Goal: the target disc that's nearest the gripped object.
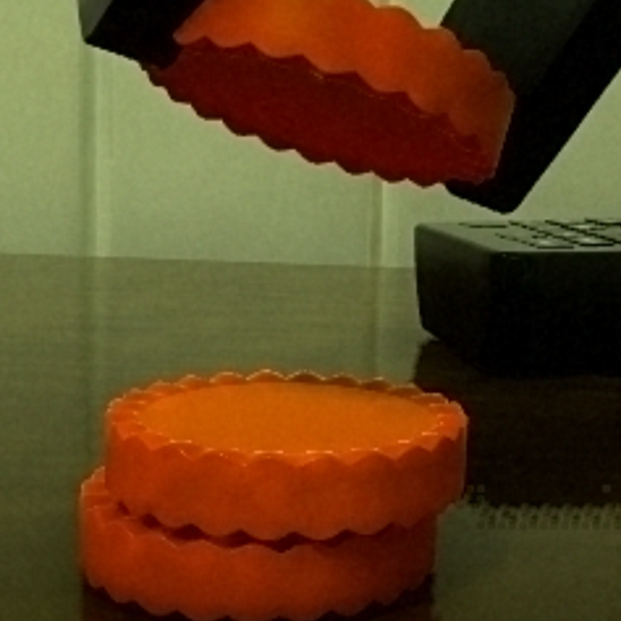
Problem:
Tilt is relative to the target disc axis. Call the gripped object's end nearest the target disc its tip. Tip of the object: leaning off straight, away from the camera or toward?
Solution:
Toward
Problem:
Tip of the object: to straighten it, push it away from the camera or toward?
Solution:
Away
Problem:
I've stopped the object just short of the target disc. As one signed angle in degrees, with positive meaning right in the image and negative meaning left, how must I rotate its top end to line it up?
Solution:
-15°
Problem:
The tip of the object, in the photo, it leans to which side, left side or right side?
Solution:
left
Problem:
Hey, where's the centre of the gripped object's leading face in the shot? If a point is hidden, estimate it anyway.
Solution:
(317, 125)
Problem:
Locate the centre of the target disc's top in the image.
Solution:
(289, 407)
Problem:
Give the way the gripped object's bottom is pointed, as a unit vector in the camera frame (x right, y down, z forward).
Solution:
[-0.27, 0.95, -0.14]
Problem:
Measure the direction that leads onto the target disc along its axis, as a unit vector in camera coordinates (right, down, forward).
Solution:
[-0.05, 0.99, 0.15]
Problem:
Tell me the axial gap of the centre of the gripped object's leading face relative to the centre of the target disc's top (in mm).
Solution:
25.0 mm
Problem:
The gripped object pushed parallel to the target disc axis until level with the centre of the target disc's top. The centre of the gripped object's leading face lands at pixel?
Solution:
(309, 407)
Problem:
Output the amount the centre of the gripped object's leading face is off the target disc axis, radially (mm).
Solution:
1.8 mm
